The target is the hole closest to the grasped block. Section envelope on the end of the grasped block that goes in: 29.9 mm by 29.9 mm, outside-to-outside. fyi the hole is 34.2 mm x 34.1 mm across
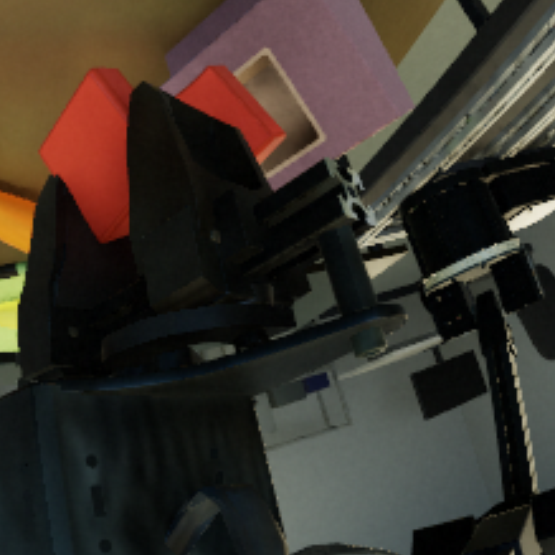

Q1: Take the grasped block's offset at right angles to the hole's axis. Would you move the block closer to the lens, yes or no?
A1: No
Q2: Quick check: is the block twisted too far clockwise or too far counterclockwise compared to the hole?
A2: counterclockwise
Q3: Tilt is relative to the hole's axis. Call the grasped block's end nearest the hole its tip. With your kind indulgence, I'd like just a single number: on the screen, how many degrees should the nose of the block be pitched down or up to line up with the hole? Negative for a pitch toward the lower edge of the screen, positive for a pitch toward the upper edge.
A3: +3°
